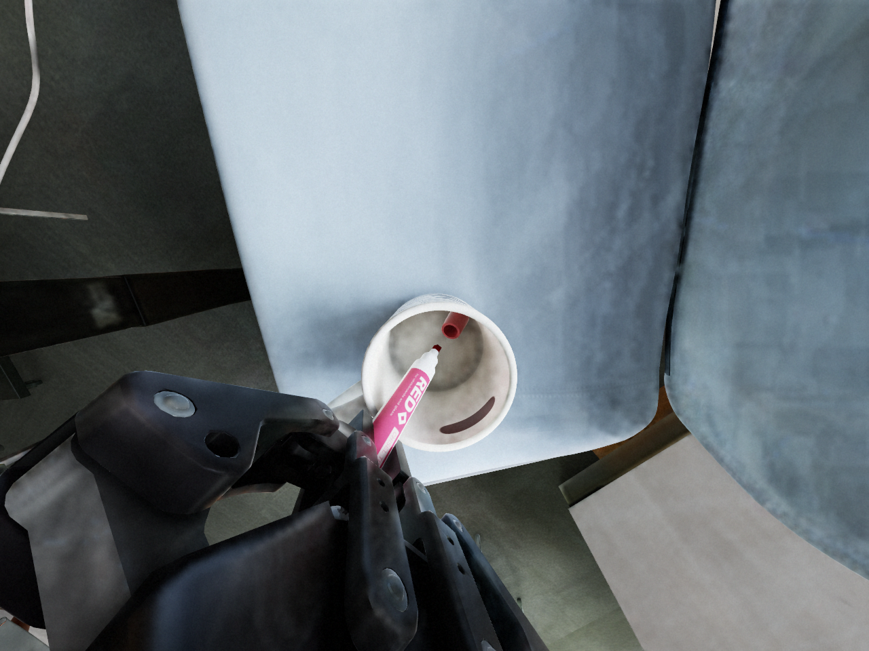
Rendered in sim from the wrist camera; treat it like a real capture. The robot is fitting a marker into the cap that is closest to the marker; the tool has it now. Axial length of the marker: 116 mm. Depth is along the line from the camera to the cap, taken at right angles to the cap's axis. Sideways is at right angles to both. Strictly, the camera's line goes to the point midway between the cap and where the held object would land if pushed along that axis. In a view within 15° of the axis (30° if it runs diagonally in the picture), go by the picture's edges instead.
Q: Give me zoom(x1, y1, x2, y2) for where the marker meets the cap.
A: zoom(390, 290, 490, 390)
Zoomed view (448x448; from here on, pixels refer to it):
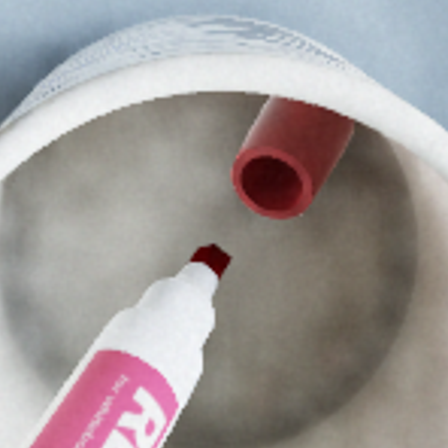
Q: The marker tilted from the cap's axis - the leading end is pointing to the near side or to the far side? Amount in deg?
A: near side, 2°
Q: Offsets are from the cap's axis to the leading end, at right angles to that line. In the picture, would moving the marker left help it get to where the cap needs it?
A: No
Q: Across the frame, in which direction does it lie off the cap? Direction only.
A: left
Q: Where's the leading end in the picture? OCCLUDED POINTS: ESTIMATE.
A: (219, 252)
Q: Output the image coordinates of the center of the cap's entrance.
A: (271, 184)
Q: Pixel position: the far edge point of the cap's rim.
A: (258, 206)
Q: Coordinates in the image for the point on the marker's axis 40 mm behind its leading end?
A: (112, 422)
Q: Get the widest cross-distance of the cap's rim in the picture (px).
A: 66 px
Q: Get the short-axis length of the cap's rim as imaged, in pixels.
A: 51 px
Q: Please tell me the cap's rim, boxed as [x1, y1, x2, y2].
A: [240, 156, 302, 211]
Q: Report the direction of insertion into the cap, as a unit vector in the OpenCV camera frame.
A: [0.37, -0.52, 0.77]
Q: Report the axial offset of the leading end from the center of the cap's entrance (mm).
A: 25.5 mm
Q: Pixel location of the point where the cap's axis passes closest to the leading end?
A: (223, 266)
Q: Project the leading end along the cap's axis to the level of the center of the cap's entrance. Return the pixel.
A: (267, 170)
